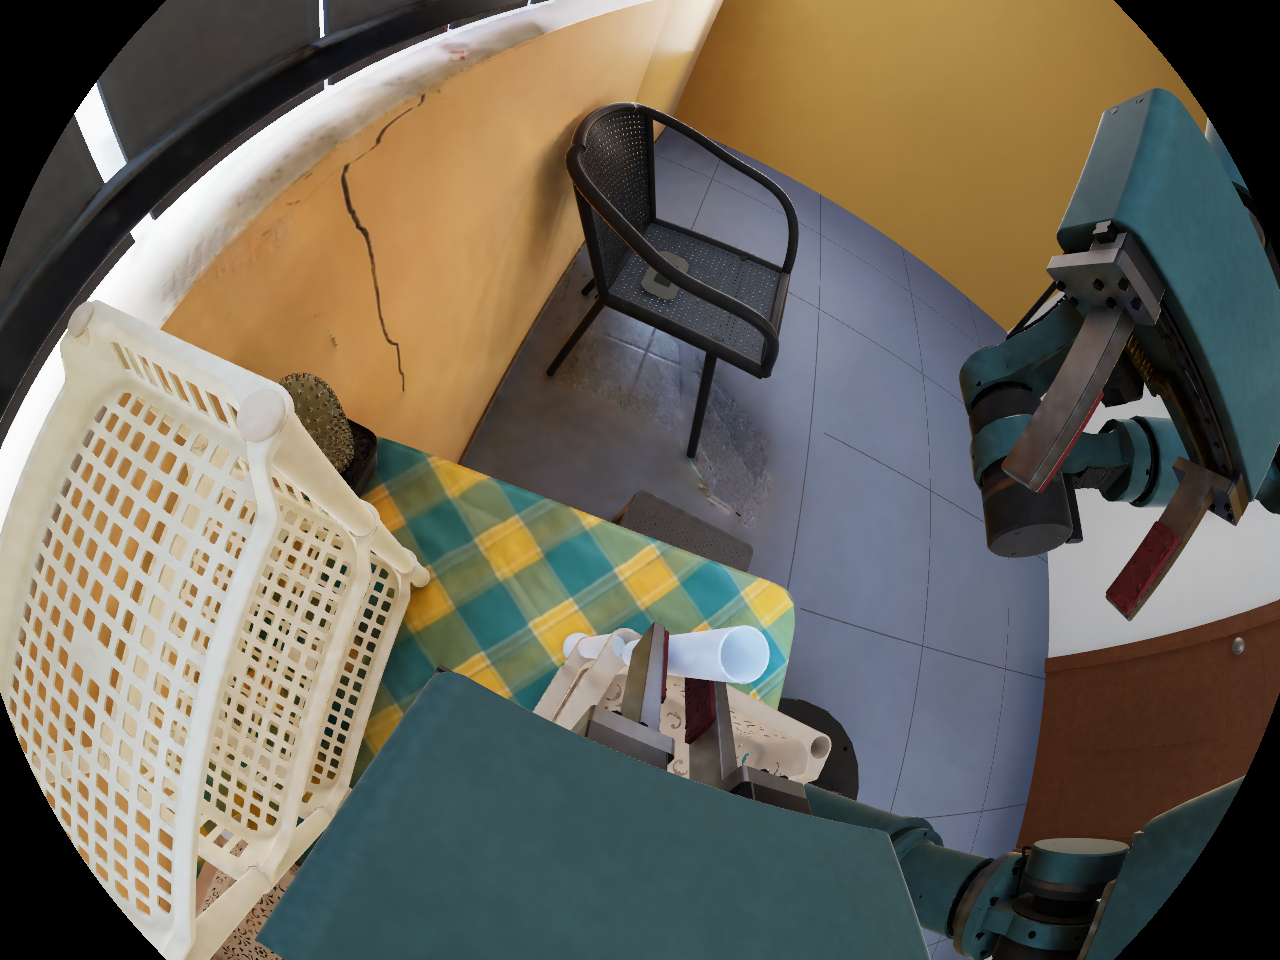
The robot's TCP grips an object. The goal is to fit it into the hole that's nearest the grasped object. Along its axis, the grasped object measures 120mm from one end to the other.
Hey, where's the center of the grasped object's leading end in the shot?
[635, 654]
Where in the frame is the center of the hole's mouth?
[626, 645]
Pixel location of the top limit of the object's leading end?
[635, 640]
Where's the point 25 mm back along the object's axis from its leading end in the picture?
[649, 654]
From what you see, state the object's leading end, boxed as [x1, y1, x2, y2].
[621, 640, 648, 668]
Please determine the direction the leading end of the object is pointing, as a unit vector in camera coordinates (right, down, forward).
[-0.28, 0.34, 0.90]
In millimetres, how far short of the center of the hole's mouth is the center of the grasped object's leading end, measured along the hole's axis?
Can't tell exactly from nearly end-on: roughly 0 to 25 mm. A side view would help.
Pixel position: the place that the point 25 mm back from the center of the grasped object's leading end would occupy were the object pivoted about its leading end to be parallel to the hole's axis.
[649, 654]
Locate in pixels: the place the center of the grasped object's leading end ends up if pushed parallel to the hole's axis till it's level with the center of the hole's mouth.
[628, 654]
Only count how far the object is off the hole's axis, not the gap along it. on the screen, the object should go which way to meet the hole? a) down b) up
b
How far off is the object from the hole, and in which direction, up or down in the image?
5.0 mm down
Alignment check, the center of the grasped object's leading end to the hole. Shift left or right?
Left
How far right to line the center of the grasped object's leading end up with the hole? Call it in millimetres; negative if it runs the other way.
-1.4
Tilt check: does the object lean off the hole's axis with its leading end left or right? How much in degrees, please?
0°
